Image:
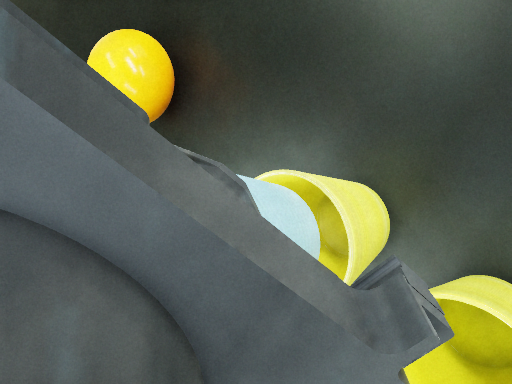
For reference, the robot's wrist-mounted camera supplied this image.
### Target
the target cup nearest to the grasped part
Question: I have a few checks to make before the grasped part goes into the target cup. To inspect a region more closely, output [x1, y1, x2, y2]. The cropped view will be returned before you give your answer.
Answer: [190, 74, 500, 384]
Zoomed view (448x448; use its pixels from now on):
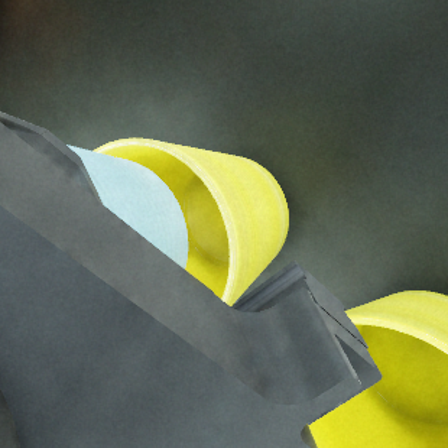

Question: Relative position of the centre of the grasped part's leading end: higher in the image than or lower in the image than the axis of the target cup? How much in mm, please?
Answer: 4.6 mm higher

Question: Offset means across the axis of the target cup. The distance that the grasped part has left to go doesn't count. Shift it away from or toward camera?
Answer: Away

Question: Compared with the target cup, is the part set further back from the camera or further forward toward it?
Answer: Further forward

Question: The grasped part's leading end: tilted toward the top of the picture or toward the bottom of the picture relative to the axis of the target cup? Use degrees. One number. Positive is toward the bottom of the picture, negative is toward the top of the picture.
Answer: 0.7

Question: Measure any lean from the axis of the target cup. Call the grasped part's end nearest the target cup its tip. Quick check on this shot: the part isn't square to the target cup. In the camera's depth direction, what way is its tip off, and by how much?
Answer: Away from the camera, 4.7°

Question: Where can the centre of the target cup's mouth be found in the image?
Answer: [136, 245]

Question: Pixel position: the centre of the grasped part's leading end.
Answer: [116, 238]

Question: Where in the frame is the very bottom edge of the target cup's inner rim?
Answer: [167, 345]

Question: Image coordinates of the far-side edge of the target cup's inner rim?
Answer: [63, 268]

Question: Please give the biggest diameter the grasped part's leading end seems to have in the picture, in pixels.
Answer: 161

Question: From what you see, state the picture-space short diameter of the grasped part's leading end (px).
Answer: 136

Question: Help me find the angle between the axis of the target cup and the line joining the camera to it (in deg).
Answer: 34.7

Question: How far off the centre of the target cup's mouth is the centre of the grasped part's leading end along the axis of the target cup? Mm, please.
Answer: 15.1 mm

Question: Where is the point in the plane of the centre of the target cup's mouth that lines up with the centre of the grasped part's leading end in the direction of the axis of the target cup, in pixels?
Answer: [139, 231]

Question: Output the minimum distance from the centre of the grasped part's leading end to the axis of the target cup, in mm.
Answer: 5.8

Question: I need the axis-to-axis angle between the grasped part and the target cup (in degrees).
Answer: 4.8
